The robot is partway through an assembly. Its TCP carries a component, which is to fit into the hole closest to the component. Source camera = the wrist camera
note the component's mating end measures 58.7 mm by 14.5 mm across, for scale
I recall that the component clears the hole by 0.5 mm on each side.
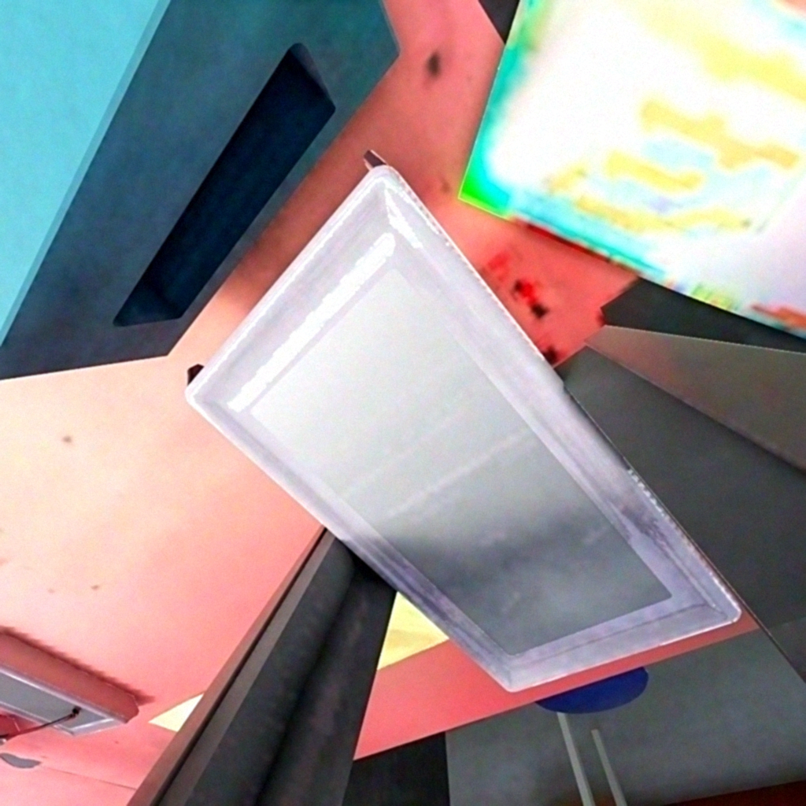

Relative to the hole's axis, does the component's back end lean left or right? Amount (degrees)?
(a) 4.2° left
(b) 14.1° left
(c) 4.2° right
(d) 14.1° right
c
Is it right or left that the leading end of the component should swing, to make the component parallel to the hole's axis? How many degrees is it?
right, 4.2°
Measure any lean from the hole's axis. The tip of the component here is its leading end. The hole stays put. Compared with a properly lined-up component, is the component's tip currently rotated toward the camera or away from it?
The tip is rotated 9.2° toward the camera.
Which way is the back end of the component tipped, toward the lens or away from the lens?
Away from the lens
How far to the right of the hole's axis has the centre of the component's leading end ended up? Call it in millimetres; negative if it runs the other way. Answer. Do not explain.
0
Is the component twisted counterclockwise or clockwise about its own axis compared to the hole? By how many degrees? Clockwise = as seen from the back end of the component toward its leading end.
counterclockwise, 0.6°
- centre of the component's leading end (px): (265, 277)
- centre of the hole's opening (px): (220, 219)
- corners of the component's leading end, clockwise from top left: (366, 146), (373, 154), (197, 365), (181, 372)
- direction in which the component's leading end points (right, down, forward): [-0.67, -0.72, -0.20]
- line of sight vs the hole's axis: 55.7°
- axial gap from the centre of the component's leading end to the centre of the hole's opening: 14 mm
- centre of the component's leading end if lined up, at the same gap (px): (267, 276)
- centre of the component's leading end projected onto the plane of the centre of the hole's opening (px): (218, 220)
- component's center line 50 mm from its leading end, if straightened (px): (434, 481)
